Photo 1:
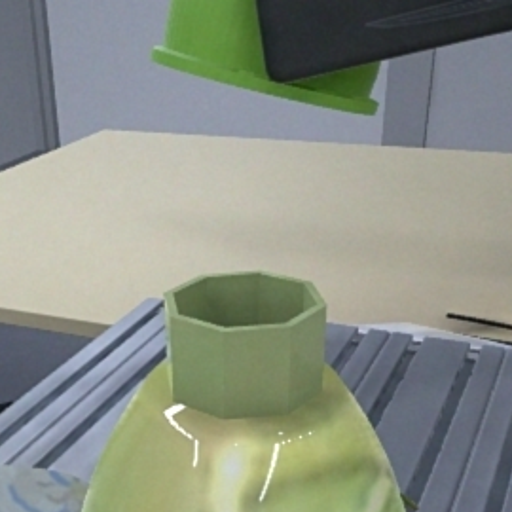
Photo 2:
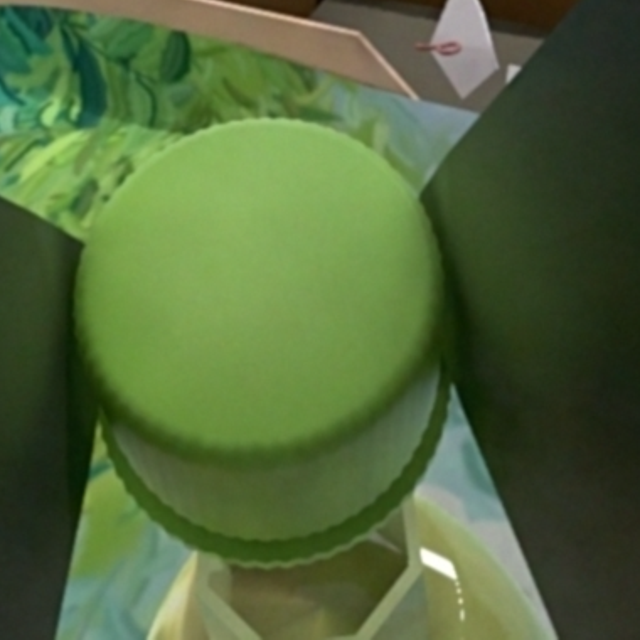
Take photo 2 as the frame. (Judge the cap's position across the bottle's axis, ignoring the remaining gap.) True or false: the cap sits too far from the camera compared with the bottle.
False
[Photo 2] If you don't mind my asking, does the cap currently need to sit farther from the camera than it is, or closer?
farther
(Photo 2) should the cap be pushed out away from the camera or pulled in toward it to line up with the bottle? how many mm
pushed out away from the camera, 3 mm
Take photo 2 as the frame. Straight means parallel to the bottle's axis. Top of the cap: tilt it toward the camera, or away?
Away
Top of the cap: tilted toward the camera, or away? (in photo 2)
Toward
